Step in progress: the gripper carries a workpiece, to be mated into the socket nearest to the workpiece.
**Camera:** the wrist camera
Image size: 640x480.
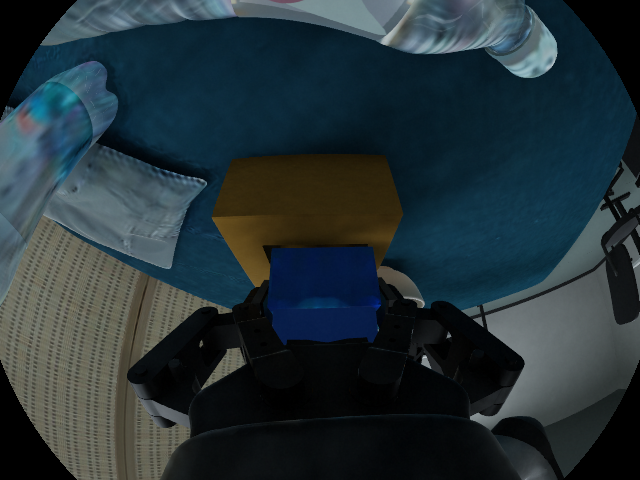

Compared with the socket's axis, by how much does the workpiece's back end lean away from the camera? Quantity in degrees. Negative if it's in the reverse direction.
0
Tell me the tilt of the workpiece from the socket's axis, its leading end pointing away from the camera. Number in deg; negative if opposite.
0
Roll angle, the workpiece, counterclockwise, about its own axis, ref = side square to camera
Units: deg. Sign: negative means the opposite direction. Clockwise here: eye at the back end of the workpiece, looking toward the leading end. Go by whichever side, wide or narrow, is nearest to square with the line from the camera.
-1
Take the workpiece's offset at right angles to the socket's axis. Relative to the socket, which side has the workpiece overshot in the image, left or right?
Right
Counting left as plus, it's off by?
-4 mm
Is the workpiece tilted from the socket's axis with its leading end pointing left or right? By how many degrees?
1° left
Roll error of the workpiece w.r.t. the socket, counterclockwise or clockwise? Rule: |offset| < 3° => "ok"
ok
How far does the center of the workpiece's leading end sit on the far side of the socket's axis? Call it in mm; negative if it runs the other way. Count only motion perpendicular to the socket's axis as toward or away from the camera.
-4
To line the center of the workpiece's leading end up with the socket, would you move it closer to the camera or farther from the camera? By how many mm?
4 mm farther
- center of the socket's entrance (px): (316, 268)
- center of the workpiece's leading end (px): (322, 270)
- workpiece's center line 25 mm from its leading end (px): (323, 303)
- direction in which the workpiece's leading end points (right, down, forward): [-0.02, -0.84, 0.54]
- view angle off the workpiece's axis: 65°
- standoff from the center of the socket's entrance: 3 mm
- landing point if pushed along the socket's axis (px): (322, 266)
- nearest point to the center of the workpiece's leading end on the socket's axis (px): (316, 272)
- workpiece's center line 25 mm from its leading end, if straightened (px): (322, 303)
